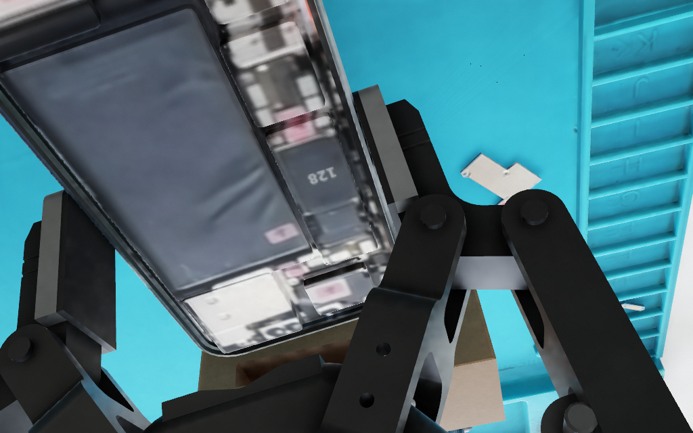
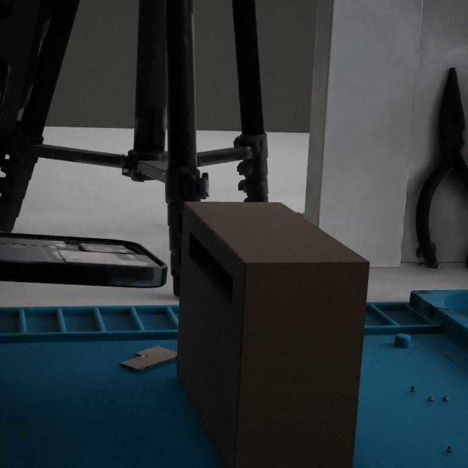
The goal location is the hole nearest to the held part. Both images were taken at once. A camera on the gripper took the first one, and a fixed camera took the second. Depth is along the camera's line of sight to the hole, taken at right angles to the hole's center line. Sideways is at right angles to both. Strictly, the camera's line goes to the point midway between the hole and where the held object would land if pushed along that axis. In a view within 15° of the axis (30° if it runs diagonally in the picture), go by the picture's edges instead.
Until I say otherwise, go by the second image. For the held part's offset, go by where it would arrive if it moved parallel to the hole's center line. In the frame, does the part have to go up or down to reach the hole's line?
It has to go down in the frame.
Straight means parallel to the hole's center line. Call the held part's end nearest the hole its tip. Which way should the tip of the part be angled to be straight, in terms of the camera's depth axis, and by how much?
Toward the camera, 2.5°
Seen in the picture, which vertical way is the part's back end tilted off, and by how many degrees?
Up, 3.5°
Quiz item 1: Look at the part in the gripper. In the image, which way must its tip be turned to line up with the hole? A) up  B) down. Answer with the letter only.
A
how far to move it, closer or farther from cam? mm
farther, 2.4 mm
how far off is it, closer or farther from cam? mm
closer, 2.4 mm
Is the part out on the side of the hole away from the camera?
No
